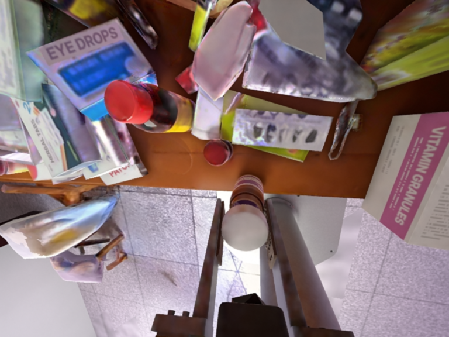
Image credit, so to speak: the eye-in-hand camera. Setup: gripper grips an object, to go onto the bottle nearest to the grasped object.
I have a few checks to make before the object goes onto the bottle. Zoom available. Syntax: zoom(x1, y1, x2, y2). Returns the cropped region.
zoom(180, 160, 280, 260)
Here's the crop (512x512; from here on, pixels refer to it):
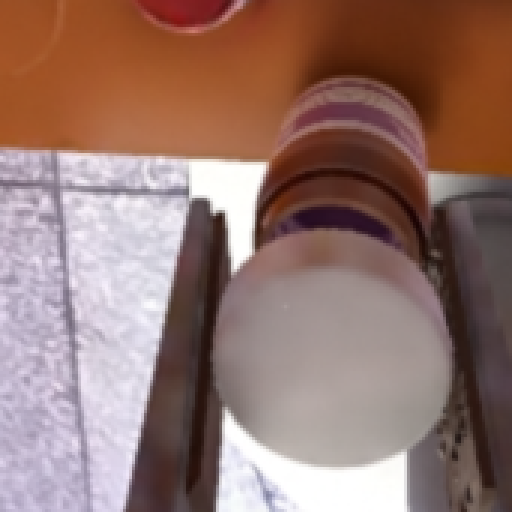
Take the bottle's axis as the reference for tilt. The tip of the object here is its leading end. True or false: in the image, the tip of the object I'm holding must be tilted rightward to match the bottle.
True
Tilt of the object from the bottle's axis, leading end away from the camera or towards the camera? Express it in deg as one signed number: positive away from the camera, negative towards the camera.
1
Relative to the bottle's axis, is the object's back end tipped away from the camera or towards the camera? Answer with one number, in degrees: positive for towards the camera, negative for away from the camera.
1
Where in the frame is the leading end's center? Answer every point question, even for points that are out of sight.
[329, 329]
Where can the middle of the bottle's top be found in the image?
[334, 273]
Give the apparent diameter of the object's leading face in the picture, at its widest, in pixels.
227 px
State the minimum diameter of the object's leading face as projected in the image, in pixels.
196 px
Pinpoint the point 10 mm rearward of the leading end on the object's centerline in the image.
[331, 369]
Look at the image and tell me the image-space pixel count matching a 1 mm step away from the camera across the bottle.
4.8
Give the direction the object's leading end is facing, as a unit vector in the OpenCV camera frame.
[0.09, -0.25, 0.96]
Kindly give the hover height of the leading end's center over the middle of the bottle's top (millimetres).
17.5 mm
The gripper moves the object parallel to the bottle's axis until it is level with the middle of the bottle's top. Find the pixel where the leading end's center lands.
[336, 272]
